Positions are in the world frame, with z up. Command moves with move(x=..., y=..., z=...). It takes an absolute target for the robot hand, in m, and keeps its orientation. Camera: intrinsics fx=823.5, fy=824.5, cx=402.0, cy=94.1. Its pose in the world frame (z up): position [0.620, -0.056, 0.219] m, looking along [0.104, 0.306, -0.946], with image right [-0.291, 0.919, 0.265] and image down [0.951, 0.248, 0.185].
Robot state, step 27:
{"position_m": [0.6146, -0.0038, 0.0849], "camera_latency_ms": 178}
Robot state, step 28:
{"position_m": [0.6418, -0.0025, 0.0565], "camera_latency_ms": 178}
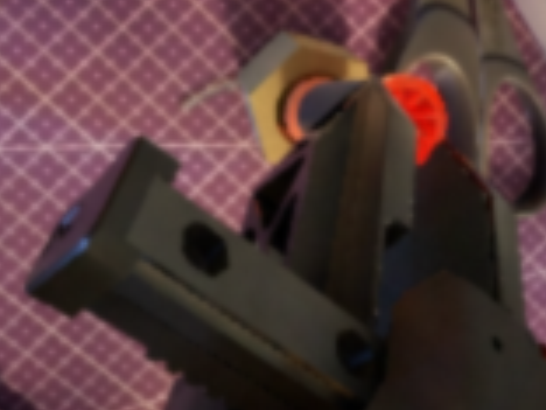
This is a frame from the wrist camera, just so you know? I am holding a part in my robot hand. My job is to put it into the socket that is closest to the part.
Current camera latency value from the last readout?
178 ms
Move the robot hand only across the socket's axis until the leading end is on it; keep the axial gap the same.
move(x=0.6422, y=-0.0024, z=0.0565)
